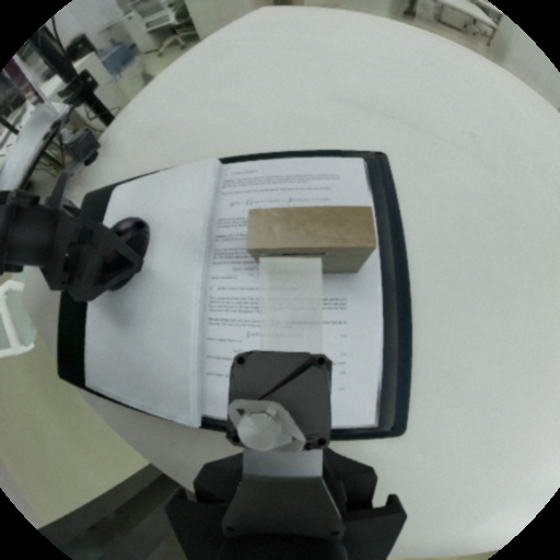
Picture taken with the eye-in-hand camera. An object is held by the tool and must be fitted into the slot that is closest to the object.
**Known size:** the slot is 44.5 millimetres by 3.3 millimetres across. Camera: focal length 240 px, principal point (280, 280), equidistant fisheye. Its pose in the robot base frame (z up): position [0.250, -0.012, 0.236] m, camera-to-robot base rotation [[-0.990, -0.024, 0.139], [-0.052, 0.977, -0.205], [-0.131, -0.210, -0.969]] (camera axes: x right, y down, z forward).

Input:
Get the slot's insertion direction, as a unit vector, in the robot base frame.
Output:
[0.04, -1.00, 0.00]

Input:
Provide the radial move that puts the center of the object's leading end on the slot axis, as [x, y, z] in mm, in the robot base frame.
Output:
[-2.1, -0.1, -5.3]

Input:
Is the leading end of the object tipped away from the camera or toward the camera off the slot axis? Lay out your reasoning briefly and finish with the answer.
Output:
If it were straight, the object would be seen about 73° from end-on
It's seen about 81° from end-on
Its rear end leans 81 - 73 = 8° away from the camera, so its leading end points toward the camera
So: toward

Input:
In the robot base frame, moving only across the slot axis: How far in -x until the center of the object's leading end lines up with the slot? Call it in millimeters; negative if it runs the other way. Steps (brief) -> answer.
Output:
Move right ≈ 2.5 mm, along [-1.00, -0.04, -0.08]
Move away from the camera ≈ 5.1 mm, along [0.08, 0.00, -1.00]
x: 2.5 × -1.0 + 5.1 × 0.08 = -2.1 mm
So: 2.1

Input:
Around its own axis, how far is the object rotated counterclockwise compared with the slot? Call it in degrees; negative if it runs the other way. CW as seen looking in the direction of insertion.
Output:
-12

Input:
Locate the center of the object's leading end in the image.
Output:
(290, 257)

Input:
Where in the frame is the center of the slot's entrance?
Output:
(294, 254)

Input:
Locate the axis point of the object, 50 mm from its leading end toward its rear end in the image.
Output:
(291, 330)

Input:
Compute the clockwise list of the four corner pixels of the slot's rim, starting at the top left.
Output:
(263, 254), (325, 252), (325, 254), (264, 255)

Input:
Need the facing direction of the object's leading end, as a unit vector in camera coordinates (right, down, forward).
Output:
[-0.01, -1.00, 0.07]

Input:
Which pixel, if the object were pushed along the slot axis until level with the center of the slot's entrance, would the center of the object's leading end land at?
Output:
(290, 251)

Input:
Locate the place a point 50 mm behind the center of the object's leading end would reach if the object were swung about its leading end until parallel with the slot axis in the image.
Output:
(290, 331)
